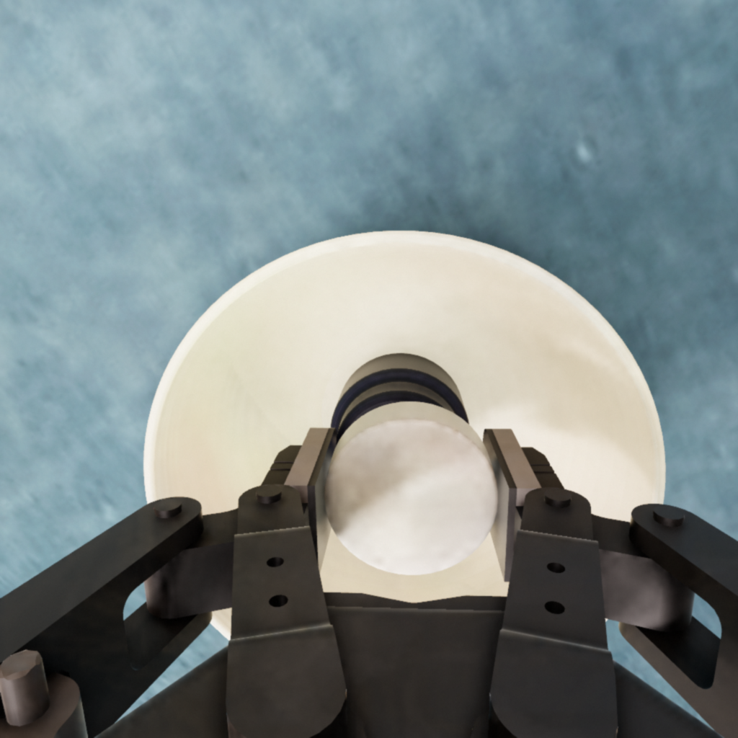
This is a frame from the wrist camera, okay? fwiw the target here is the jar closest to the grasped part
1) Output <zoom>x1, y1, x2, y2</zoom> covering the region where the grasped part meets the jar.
<zoom>270, 300, 560, 590</zoom>
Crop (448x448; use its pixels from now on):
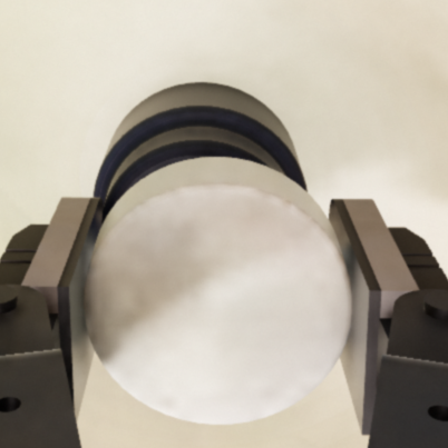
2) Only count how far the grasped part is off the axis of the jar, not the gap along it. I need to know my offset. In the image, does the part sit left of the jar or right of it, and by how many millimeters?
Right of it, 2.9 mm
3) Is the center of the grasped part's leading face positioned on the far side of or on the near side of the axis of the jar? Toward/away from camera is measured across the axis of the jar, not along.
Far side
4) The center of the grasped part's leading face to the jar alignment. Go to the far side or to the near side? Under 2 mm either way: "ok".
ok
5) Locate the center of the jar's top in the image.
[199, 238]
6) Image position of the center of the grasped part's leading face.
[216, 272]
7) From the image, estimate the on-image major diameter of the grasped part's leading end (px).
249 px
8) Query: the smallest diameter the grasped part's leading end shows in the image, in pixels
225 px
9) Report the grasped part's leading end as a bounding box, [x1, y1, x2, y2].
[93, 155, 341, 381]
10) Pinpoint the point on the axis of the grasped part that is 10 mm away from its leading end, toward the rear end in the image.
[216, 302]
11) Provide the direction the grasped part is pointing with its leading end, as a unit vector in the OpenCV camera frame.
[0.06, -0.27, 0.96]
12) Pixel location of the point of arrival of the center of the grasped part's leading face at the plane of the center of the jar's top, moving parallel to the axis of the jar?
[215, 246]
